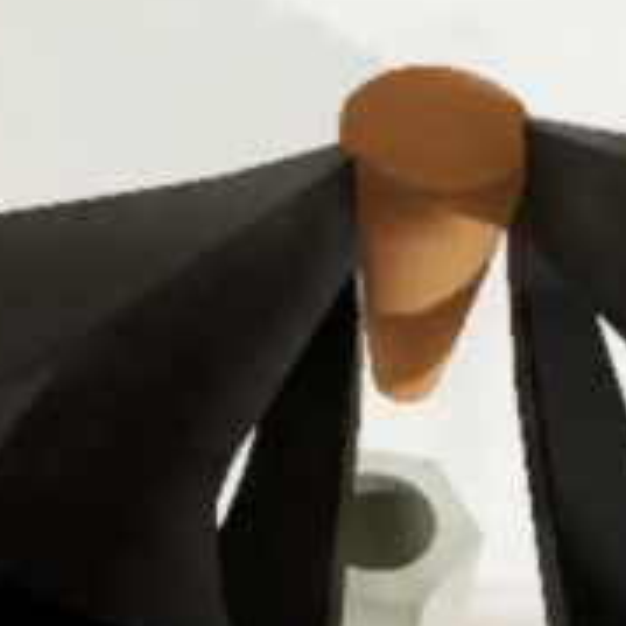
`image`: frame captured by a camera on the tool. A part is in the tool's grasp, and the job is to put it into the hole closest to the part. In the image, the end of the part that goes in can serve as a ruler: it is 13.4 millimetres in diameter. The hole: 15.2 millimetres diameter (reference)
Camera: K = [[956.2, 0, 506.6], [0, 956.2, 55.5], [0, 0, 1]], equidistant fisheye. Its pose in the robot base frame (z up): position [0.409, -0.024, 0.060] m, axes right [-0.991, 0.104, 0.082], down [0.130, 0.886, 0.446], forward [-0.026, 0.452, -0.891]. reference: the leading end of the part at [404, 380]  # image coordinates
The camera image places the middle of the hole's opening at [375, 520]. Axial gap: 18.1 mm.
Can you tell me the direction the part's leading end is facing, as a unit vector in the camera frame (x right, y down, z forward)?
[-0.15, 0.79, 0.60]
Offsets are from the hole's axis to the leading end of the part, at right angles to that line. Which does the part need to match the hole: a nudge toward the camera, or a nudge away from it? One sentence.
It needs a nudge toward the camera.
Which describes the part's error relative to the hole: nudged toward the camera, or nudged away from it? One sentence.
It's nudged away from the camera.
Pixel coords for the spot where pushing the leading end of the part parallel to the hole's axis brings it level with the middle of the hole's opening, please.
[392, 476]
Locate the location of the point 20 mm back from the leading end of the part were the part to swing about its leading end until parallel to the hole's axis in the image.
[421, 245]
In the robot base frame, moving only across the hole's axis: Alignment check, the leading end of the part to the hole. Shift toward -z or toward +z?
+z
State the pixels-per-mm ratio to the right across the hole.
8.2
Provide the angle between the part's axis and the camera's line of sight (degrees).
33
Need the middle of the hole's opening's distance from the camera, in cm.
12.1 cm
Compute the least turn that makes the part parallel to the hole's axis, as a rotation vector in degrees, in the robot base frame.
[11, -3, -1]
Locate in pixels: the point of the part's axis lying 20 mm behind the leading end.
[419, 272]
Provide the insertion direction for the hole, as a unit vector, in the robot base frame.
[0.25, 0.97, 0.00]
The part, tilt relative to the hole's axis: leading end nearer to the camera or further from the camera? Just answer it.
Further
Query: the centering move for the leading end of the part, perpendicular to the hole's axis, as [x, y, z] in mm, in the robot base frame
[2.1, -0.5, 7.2]
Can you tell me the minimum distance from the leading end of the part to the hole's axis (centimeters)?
0.75
